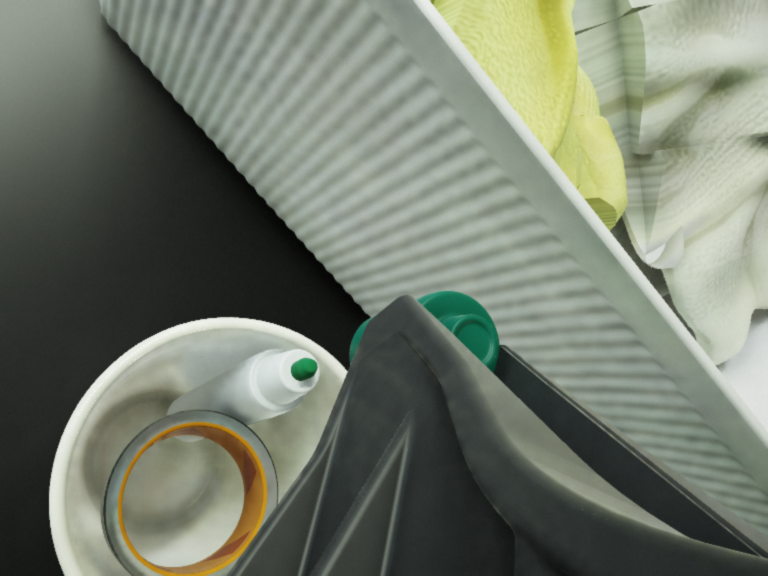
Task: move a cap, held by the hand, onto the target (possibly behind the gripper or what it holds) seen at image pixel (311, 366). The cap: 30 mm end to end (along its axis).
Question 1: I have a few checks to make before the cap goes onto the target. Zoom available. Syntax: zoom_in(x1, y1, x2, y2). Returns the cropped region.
zoom_in(280, 260, 450, 430)
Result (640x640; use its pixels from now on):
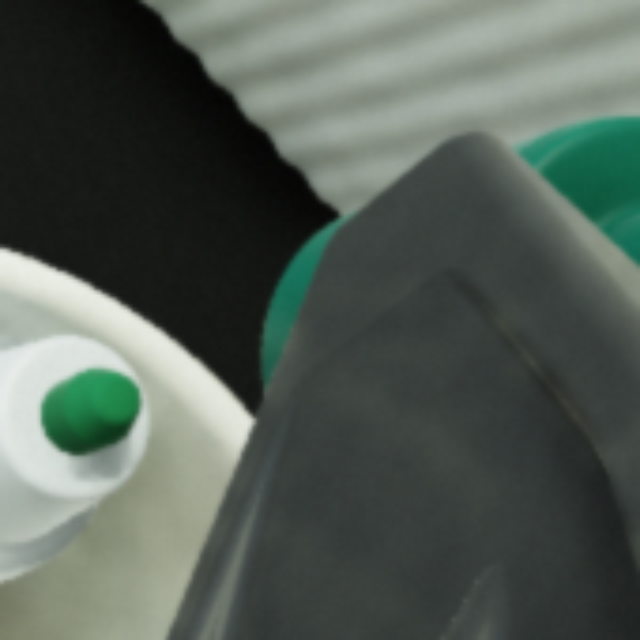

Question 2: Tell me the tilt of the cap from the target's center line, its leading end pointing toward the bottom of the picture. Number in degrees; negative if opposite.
1

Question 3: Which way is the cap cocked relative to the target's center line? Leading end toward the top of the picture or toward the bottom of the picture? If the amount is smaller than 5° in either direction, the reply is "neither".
neither

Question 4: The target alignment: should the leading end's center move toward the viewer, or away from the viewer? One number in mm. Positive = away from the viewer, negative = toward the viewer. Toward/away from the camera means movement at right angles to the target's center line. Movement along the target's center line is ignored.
-1.7

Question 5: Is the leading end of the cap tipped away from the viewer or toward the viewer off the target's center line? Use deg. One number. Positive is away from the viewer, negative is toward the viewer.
0
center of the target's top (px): (119, 400)
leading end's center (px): (403, 364)
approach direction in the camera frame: [-0.47, 0.16, 0.87]
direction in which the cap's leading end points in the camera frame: [-0.46, 0.18, 0.87]
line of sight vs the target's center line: 22°
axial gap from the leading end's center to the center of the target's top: 35.1 mm
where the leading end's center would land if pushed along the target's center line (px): (145, 407)
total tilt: 1°
